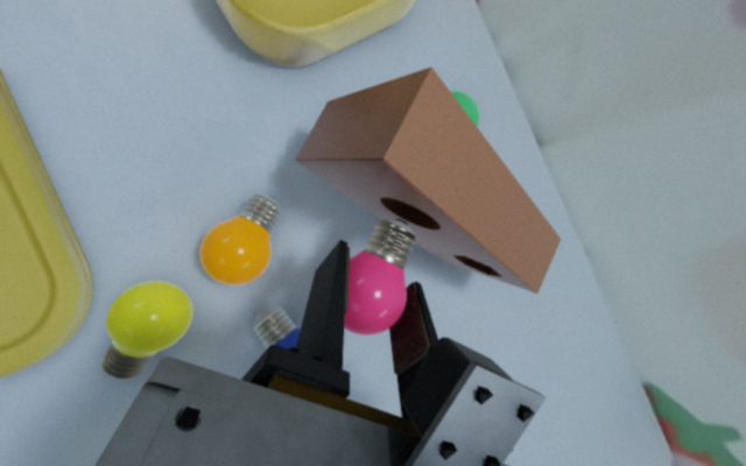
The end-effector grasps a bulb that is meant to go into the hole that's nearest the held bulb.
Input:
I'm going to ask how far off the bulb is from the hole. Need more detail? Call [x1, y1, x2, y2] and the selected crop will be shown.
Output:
[280, 130, 480, 330]
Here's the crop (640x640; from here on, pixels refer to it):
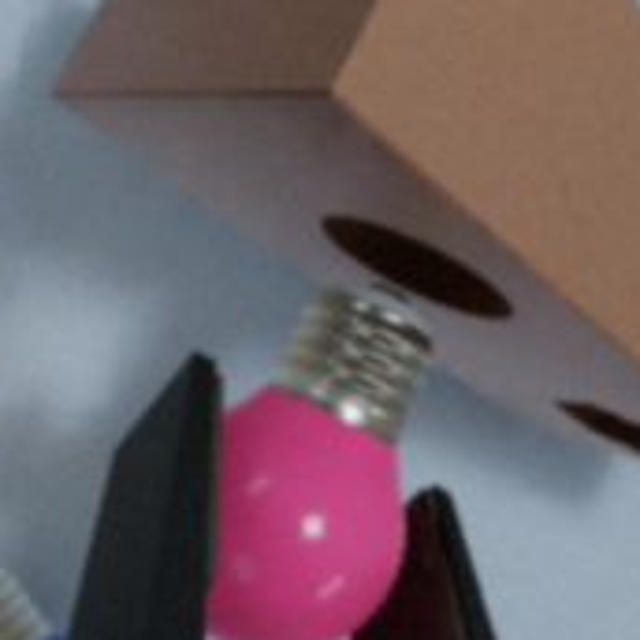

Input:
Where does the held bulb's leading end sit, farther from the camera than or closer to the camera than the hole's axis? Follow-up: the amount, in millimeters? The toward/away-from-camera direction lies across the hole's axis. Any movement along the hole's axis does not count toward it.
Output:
Can't tell exactly from this view: somewhere between 4.0 mm closer and 8.0 mm farther. A closer look or another angle would help.

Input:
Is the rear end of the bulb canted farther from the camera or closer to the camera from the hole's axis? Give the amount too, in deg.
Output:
Farther, 1°
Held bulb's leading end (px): [391, 288]
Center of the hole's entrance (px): [415, 269]
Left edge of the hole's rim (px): [320, 222]
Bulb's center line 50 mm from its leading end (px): [266, 548]
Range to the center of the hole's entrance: 17.3 cm
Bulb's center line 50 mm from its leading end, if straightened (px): [263, 546]
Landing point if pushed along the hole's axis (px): [402, 267]
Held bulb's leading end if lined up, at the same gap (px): [404, 290]
